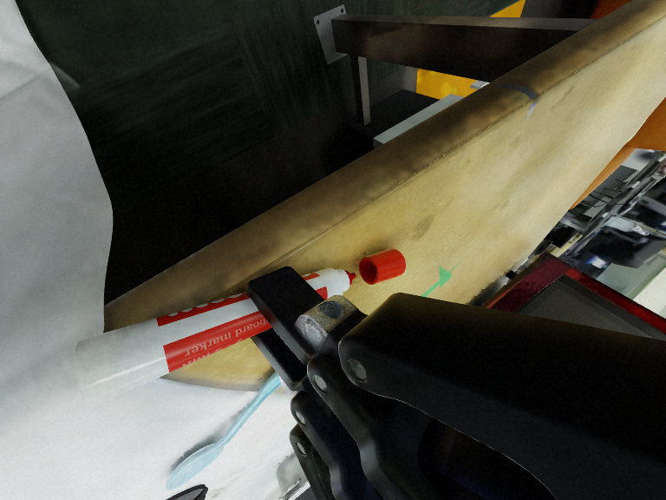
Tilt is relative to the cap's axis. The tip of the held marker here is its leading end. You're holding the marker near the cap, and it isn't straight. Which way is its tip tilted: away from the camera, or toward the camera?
away
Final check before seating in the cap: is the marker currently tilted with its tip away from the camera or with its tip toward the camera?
It is tilted with its tip 7° away from the camera.
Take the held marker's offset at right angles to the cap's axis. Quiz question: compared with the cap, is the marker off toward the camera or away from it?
Away from it
